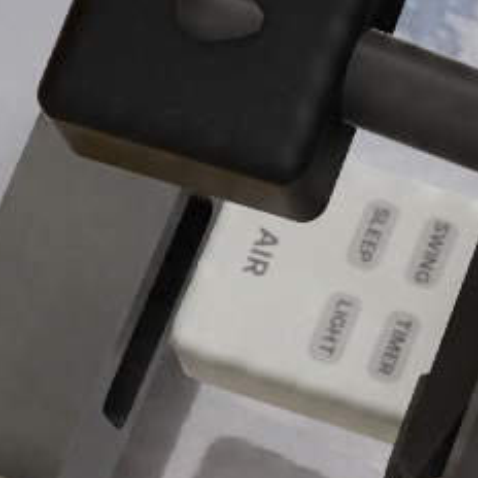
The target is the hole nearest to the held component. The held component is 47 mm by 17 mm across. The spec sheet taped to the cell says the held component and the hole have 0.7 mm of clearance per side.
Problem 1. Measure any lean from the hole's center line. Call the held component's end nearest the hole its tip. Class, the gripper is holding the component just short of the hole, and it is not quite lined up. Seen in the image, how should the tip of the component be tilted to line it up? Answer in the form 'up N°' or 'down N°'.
up 2°
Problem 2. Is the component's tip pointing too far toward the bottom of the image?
Yes
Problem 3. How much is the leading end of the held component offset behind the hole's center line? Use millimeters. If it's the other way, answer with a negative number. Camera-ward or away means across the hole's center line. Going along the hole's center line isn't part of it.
0
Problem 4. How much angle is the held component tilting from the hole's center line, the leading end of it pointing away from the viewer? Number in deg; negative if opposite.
0
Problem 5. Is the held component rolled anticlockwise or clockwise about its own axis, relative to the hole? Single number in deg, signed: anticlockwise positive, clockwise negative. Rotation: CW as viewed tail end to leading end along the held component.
-7
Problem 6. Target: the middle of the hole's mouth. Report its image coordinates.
(159, 306)
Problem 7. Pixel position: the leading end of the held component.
(212, 252)
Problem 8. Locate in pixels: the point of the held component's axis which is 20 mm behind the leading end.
(310, 283)
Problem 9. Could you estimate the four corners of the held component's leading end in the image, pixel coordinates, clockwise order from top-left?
(248, 135), (259, 172), (176, 368), (162, 337)
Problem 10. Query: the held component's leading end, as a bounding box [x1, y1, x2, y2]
[162, 135, 259, 368]
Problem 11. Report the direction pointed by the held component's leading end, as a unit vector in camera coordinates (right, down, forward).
[-0.92, -0.30, 0.25]
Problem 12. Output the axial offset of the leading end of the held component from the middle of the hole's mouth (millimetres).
6
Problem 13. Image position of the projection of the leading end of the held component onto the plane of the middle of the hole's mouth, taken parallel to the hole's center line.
(181, 241)
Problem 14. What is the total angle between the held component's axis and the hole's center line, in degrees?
2
